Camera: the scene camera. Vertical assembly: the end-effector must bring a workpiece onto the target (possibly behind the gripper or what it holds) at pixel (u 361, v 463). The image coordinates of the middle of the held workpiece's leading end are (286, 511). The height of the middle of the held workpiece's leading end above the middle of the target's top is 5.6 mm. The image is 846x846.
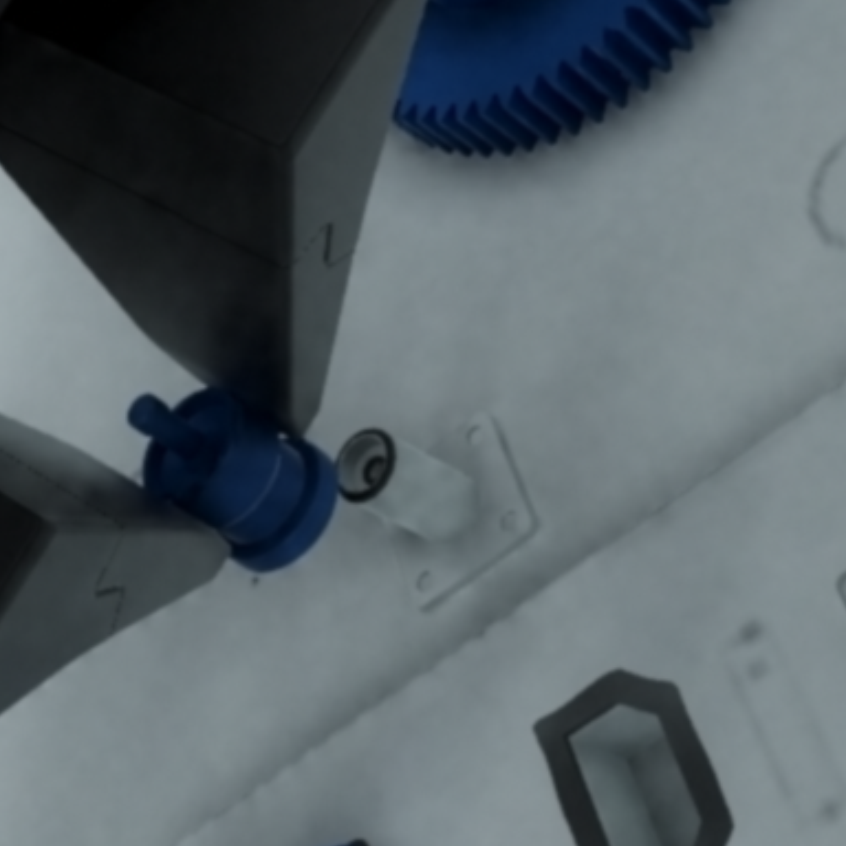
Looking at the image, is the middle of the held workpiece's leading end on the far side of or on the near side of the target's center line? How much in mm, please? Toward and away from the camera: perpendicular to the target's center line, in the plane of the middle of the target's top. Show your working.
Leading end at (286, 511), target at (361, 463)
Gap along the axis ≈ 5.6 mm
Pushed straight on, it lands at (322, 527)
Its miss has a component of 8.2 px to the far side
Scale that way ≈ 6.5 px/mm
Offset = 8.2 / 6.5 = 1.3 mm
So: far side, 1.3 mm

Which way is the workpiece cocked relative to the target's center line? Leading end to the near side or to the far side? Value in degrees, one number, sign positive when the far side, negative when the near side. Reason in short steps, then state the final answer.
Leading end at (286, 511)
20 mm back along its center line: (156, 419)
If it were straight, that would be at (149, 449)
The difference has a component of 8.6 px to the far side
At about 6.32 px/mm, that's 8.6 / 6.32 = 1.4 mm
Its tail end leans asin(1.4 / 20) = 4° that way, so its leading end points to the near side
So: -4

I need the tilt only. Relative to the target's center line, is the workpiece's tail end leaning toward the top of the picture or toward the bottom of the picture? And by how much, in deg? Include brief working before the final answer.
Leading end at (286, 511)
20 mm back along its center line: (156, 419)
If it were straight, that would be at (149, 449)
The difference has a component of 29.5 px toward the top of the picture
At about 10.24 px/mm, that's 29.5 / 10.24 = 2.9 mm
Its tail end leans asin(2.9 / 20) = 8° that way, so its leading end points toward the bottom of the picture
So: up, 8 degrees

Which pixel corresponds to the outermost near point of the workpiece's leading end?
(327, 531)

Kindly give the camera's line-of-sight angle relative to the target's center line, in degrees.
46 degrees

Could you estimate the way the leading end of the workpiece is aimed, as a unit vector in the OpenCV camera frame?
[0.62, 0.46, 0.64]
